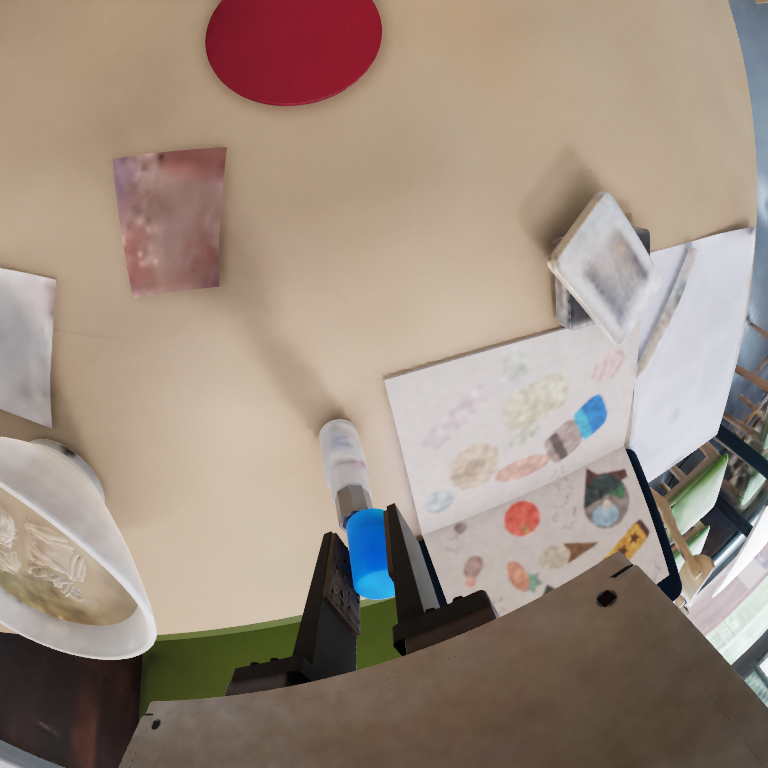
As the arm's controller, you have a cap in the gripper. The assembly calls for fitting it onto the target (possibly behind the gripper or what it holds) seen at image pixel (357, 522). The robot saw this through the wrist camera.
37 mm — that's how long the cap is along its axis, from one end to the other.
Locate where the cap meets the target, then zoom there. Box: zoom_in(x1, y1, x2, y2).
zoom_in(250, 460, 400, 610)
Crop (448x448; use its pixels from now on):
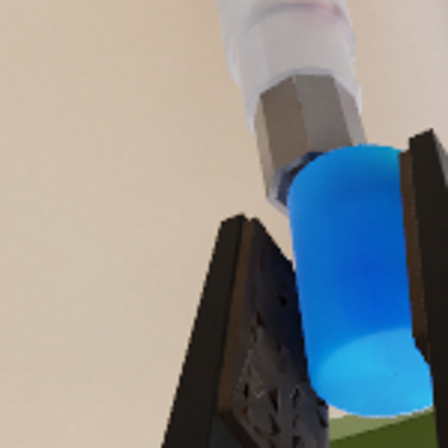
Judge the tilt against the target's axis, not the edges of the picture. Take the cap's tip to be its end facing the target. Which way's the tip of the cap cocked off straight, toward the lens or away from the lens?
Away
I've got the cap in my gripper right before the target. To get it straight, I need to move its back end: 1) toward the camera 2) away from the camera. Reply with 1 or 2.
2
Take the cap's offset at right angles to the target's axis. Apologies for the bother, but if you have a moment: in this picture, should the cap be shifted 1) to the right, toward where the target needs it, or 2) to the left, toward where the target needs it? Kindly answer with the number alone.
2
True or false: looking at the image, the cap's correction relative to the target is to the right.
False
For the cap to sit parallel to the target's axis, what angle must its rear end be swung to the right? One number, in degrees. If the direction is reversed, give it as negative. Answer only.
+3
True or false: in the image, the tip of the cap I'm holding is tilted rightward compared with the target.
True
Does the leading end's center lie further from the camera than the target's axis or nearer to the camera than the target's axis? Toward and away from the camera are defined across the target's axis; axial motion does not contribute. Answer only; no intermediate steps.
nearer
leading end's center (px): (359, 195)
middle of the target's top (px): (321, 187)
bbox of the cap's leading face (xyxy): [287, 143, 431, 243]
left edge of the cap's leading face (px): (288, 209)
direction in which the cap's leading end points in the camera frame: [-0.16, -0.41, 0.90]
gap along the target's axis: 5.0 mm
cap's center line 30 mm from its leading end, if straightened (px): (399, 340)
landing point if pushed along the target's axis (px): (354, 174)
